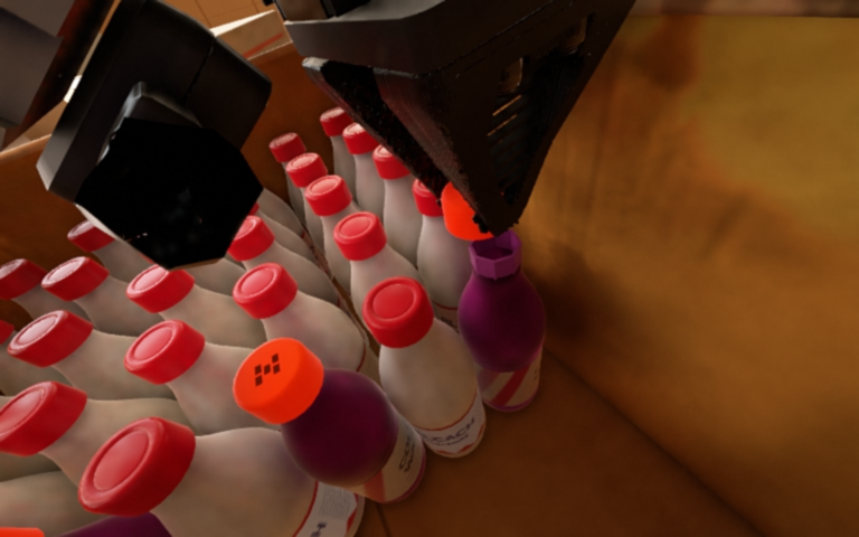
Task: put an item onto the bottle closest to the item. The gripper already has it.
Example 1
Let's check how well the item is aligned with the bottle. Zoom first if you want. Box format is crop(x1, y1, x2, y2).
crop(410, 160, 560, 310)
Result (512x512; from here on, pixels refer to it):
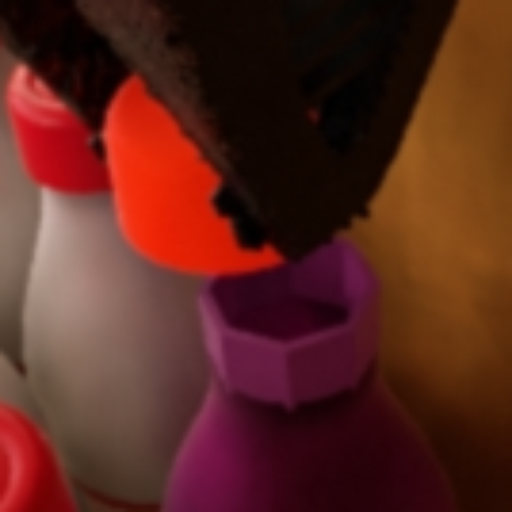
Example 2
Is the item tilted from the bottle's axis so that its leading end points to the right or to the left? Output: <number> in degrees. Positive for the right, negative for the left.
-1
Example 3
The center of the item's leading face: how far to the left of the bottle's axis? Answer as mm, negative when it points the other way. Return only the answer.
6.4
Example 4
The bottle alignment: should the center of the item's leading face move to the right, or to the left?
Right
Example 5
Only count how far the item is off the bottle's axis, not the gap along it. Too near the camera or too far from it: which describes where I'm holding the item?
Too far from it.
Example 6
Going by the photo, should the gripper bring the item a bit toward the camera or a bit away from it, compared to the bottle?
A bit toward the camera, 4.1 mm.
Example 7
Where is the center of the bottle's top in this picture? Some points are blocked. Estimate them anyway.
(287, 285)
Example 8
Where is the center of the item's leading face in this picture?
(230, 197)
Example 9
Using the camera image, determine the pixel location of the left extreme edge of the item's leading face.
(118, 210)
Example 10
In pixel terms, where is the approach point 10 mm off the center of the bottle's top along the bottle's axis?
(282, 230)
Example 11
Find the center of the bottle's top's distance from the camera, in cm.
14.7 cm
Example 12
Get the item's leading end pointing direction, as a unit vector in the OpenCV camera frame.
[0.20, 0.67, 0.71]
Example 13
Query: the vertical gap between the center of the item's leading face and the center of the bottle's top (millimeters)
13.4
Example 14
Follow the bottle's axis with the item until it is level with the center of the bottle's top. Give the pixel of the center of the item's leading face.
(239, 271)
